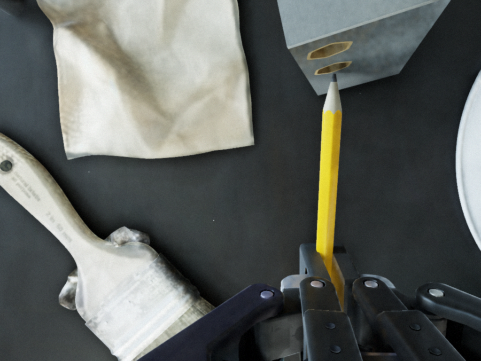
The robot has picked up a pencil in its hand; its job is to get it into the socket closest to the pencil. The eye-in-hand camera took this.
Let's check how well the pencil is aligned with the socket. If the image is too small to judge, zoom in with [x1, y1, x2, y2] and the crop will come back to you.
[300, 40, 400, 140]
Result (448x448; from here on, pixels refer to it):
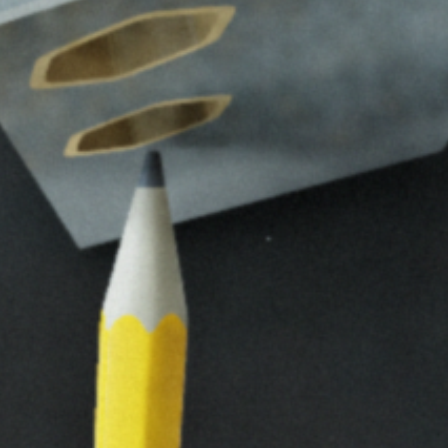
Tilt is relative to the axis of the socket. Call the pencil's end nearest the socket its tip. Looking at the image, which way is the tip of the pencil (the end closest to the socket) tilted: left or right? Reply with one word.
right
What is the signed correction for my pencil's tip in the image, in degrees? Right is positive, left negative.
-15°
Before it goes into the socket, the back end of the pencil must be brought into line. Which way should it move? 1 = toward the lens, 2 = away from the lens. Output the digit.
1
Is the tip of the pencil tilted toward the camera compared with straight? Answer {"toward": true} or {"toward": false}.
{"toward": true}
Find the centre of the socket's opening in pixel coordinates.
(145, 126)
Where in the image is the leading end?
(153, 150)
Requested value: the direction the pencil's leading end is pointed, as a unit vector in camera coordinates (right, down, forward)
[-0.03, -0.95, -0.32]
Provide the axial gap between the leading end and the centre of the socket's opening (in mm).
2
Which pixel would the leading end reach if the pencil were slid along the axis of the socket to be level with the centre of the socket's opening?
(148, 126)
